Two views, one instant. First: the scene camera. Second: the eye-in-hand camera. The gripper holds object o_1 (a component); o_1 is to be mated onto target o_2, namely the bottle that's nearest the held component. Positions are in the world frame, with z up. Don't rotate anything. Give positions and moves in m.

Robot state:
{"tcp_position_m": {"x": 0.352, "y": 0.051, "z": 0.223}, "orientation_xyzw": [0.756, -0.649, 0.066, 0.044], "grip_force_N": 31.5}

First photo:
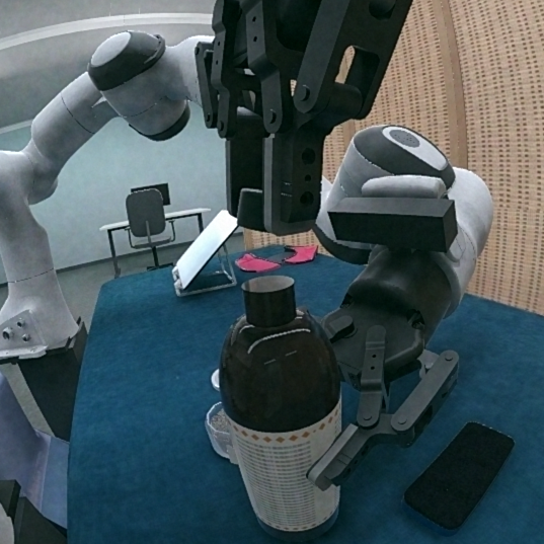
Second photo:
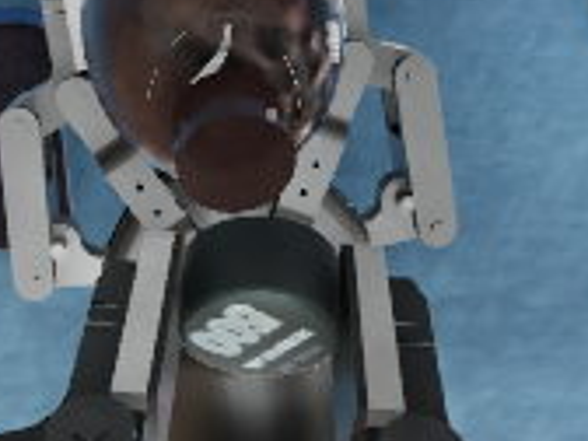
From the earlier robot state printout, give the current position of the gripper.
{"x": 0.352, "y": 0.051, "z": 0.223}

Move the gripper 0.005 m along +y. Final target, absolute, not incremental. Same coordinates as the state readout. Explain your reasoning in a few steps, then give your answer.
Now at {"x": 0.352, "y": 0.051, "z": 0.223}
Move by {"x": 0.000, "y": 0.005, "z": 0.000}
x: 0.352 + 0.000 = 0.352
y: 0.051 + 0.005 = 0.056
z: 0.223 + 0.000 = 0.223
Answer: {"x": 0.352, "y": 0.056, "z": 0.223}
